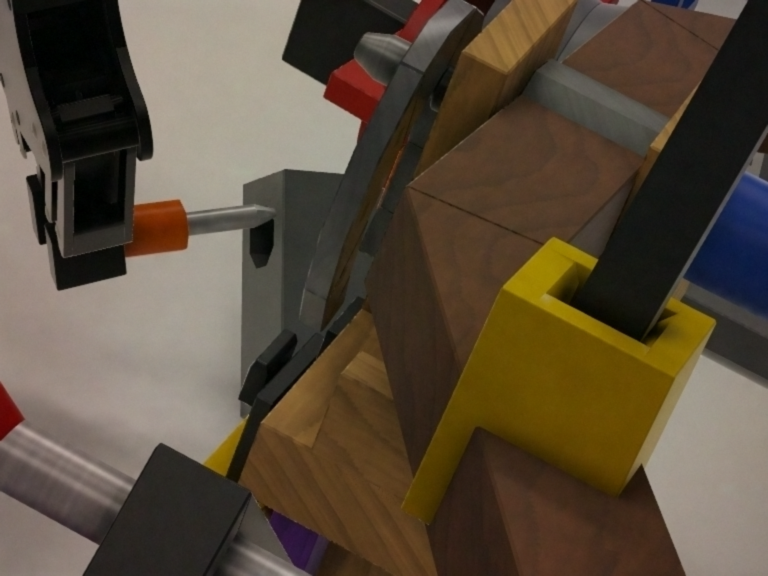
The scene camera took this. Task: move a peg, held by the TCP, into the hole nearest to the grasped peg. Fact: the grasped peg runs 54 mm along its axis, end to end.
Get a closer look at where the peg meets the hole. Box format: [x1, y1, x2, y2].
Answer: [90, 50, 390, 350]
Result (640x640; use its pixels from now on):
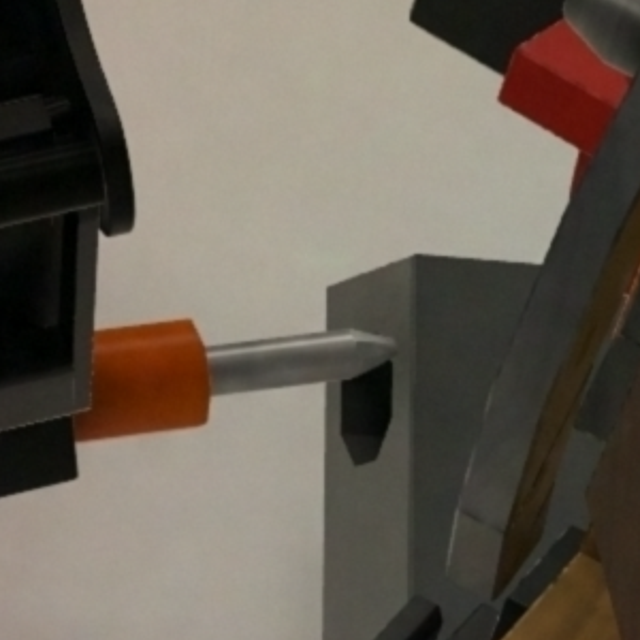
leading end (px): (395,347)
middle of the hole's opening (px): (366,399)
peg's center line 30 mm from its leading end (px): (163,377)
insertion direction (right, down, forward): [0.90, 0.06, 0.43]
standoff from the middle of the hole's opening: 0.9 mm
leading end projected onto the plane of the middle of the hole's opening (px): (402,348)
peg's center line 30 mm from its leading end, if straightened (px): (169,330)
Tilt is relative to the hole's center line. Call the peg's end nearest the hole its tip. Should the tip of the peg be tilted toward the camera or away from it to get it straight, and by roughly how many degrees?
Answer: Away from the camera, 5°
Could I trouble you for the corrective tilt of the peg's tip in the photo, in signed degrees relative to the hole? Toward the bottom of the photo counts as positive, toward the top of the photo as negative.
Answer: +11°
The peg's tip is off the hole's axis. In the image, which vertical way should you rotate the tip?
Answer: Down
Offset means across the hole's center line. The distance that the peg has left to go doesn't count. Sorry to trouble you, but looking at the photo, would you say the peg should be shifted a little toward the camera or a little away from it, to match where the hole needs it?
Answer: away
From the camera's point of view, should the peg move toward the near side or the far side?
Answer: Toward the far side.
